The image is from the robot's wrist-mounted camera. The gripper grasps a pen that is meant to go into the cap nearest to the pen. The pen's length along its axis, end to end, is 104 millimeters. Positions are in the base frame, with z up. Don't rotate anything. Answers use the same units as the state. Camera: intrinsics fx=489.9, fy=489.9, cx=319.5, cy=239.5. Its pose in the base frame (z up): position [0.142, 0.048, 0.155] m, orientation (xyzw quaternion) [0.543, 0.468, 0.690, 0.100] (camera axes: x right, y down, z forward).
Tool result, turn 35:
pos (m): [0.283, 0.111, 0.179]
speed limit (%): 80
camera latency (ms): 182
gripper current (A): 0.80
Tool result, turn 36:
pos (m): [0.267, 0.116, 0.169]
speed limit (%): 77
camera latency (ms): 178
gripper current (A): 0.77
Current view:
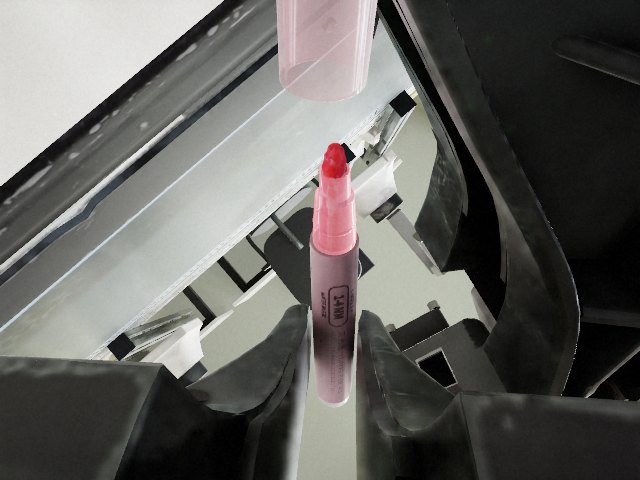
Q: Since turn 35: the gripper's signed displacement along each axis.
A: [-0.016, 0.005, -0.010]

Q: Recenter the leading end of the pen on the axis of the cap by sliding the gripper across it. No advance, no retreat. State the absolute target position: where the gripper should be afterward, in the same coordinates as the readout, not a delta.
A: [0.265, 0.106, 0.173]
